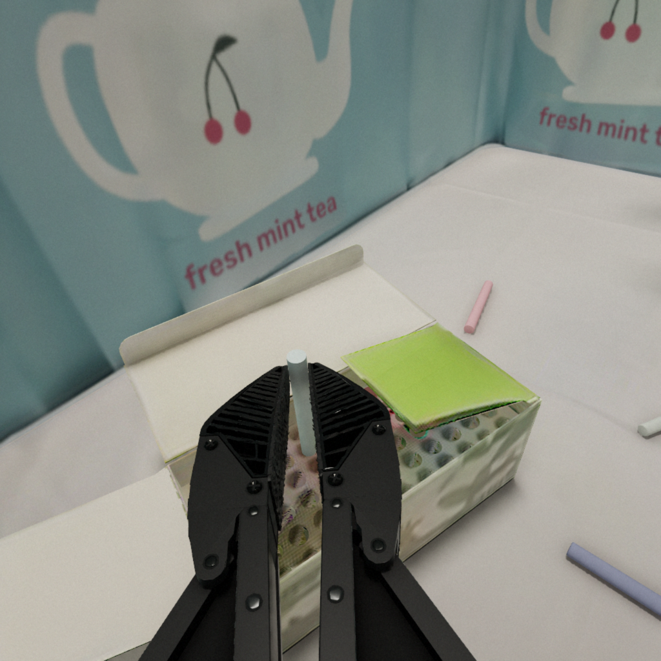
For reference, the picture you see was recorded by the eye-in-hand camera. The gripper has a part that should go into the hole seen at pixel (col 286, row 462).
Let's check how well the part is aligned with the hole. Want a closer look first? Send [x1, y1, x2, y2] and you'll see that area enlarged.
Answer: [240, 390, 350, 500]
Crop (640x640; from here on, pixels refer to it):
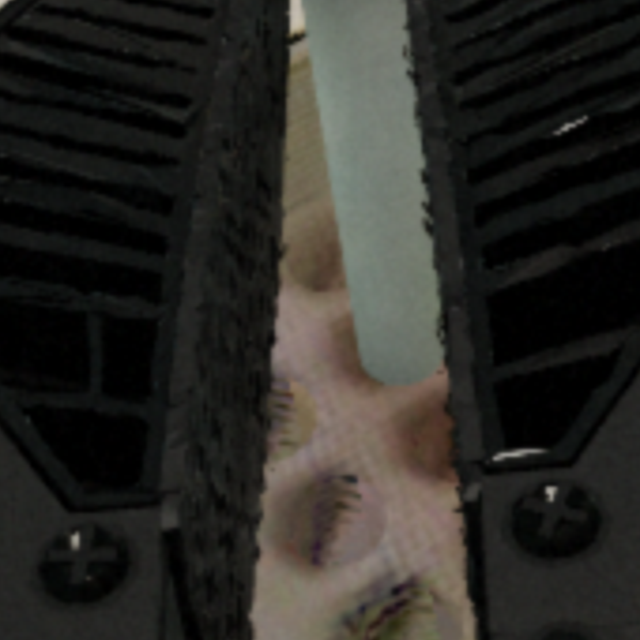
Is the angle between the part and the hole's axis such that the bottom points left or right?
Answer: left
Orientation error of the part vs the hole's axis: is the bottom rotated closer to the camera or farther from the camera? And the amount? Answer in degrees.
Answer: farther, 1°
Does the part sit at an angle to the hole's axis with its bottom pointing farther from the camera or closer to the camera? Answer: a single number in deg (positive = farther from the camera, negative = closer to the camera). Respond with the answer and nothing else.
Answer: 1
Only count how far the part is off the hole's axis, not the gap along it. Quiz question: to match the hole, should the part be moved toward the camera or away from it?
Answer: Toward it
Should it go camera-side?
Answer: Yes.
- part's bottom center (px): [402, 351]
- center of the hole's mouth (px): [269, 419]
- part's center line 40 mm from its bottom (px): [364, 71]
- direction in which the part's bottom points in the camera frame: [0.05, 0.75, 0.66]
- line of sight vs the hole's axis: 34°
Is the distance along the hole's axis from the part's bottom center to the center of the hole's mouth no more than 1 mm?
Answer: yes
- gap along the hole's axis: 0.6 mm
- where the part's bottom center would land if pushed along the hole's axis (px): [403, 355]
